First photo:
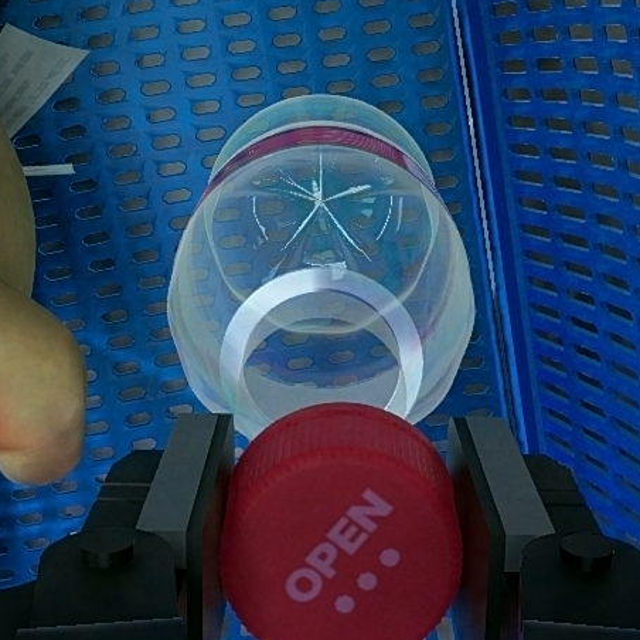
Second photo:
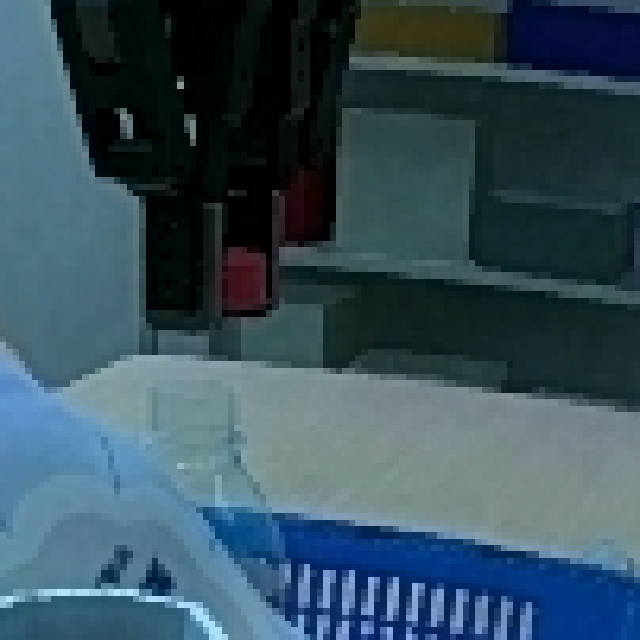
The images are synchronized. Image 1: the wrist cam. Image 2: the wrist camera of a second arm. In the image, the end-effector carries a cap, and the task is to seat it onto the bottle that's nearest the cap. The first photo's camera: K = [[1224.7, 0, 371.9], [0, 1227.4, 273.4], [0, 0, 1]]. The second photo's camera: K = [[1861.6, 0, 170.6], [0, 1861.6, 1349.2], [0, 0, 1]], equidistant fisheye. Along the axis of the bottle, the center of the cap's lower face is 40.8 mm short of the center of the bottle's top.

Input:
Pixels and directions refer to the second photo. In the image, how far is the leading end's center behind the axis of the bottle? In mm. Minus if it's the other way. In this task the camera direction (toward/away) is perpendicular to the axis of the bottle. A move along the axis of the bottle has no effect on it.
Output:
-0.3
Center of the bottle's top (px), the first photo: (321, 367)
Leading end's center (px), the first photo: (340, 510)
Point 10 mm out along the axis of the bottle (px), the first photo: (321, 389)
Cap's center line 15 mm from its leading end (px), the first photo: (341, 566)
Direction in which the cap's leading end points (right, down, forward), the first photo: [-0.03, -0.24, 0.97]
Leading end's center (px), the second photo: (216, 303)
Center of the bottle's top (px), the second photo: (192, 435)
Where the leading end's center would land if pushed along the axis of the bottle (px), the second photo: (211, 436)
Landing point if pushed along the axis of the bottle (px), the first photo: (336, 399)
